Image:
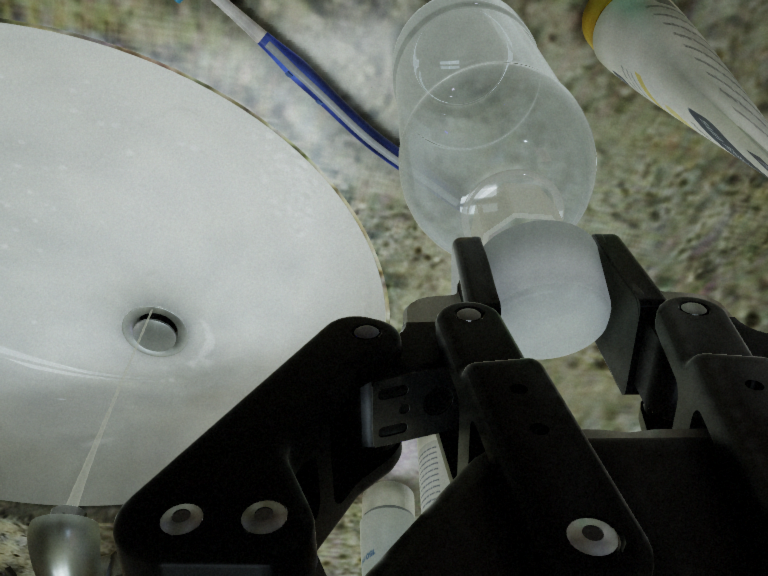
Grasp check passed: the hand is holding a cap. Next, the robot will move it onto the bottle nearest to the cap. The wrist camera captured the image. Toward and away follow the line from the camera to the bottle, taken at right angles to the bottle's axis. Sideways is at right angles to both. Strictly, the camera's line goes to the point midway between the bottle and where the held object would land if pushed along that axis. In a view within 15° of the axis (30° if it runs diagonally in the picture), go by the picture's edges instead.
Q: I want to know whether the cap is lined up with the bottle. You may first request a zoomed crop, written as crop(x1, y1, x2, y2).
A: crop(420, 180, 640, 400)
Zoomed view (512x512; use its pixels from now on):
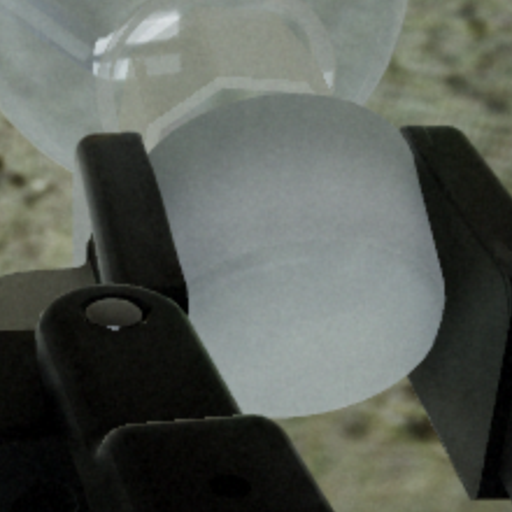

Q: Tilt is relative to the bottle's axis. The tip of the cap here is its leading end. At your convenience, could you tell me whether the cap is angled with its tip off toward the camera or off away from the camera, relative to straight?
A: Toward

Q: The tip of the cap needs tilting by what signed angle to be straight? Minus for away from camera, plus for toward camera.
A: -14.0°

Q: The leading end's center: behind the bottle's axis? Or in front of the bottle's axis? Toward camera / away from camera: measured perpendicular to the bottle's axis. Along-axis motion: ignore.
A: In front

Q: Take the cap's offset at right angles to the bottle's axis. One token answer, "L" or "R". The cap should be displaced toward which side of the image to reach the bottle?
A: L

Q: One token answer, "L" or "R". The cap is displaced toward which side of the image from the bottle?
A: R

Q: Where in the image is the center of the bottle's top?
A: (241, 168)

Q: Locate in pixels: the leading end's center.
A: (268, 192)

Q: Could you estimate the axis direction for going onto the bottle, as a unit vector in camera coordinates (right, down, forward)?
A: [0.00, -0.58, 0.82]

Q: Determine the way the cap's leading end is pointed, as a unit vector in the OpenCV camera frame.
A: [0.00, -0.77, 0.64]

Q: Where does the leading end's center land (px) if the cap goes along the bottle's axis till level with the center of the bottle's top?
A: (252, 141)
